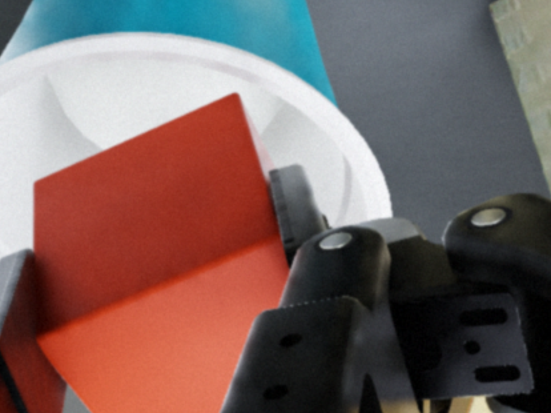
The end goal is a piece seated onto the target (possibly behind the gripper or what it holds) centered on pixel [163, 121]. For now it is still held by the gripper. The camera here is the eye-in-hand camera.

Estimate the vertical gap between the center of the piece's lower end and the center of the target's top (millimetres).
43 mm
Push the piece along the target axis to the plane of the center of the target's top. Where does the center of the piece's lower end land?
[189, 90]
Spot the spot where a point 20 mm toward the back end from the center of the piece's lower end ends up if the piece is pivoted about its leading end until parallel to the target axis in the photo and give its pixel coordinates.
[173, 286]
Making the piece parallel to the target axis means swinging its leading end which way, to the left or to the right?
Right
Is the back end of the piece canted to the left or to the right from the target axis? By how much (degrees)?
Right, 9.1°
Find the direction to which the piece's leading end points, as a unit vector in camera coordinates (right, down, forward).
[-0.13, -0.60, 0.79]
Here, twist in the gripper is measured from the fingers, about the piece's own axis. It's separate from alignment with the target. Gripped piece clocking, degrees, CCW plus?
+7.1°
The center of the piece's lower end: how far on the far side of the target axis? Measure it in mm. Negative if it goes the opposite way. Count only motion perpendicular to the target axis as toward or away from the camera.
-10
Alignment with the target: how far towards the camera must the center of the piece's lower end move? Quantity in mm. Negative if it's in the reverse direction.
-10
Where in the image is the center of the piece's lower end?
[179, 214]
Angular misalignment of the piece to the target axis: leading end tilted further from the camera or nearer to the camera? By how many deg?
Further, 6.0°
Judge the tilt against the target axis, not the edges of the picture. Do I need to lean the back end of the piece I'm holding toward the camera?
No.
